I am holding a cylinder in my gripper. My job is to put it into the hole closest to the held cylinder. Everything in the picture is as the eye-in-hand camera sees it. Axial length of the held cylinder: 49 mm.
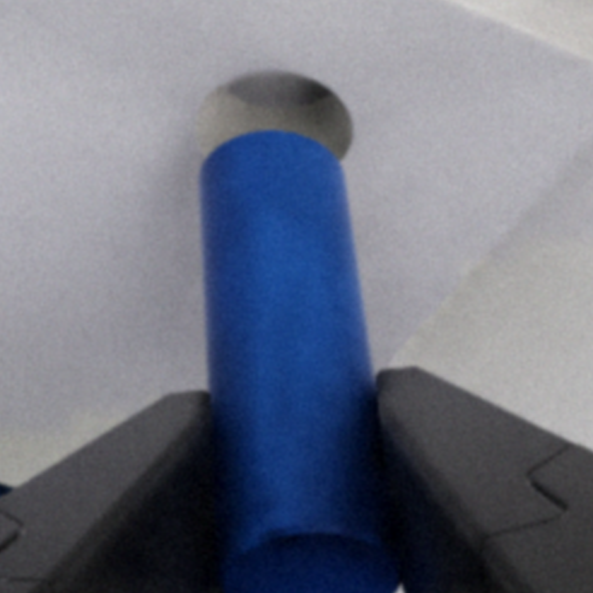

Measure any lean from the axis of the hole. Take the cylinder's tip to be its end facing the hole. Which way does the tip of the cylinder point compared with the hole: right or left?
Left

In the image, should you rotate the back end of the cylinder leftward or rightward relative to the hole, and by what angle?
Leftward, 6°

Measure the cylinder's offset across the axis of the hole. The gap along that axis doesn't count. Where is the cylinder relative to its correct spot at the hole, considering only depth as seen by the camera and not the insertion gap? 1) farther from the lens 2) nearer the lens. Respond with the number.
2

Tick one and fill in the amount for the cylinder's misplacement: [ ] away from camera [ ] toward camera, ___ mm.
Toward camera, 1.9 mm
